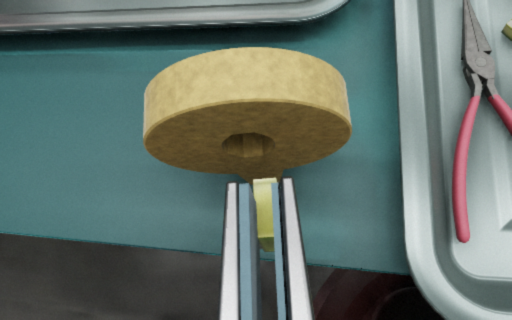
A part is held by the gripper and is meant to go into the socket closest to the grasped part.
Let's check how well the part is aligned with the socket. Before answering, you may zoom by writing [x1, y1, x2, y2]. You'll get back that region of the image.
[170, 90, 350, 270]
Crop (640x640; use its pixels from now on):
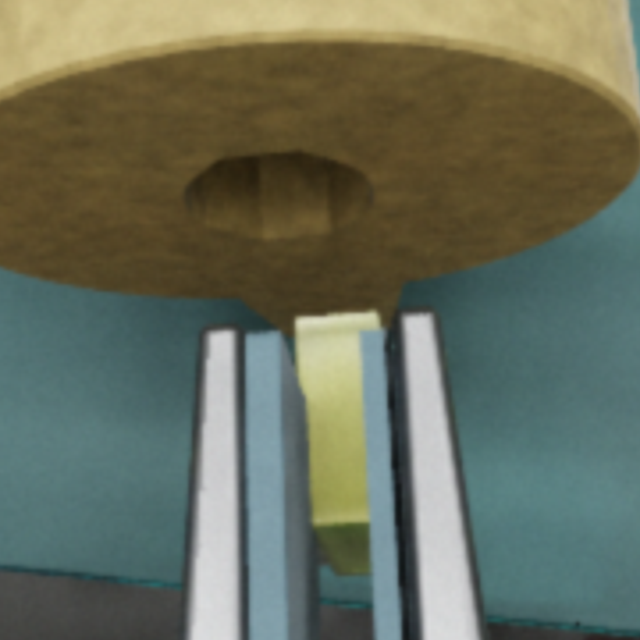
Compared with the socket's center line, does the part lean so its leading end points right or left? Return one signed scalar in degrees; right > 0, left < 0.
+1
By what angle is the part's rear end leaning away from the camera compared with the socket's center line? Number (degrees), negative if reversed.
-5
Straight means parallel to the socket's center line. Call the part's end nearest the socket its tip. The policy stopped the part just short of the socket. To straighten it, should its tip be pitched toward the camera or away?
Its tip should be pitched toward the camera.
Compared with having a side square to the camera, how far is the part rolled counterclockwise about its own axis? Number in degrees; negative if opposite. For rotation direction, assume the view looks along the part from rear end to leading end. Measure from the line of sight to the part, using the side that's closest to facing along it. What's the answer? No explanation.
+5
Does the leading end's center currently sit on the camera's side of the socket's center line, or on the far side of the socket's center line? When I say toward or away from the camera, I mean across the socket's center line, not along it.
Far side
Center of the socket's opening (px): (279, 198)
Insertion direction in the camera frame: [-0.06, -0.95, 0.31]
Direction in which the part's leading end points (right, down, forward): [-0.04, -0.92, 0.39]
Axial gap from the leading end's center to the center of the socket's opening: 16.8 mm
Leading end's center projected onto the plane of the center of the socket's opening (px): (338, 202)
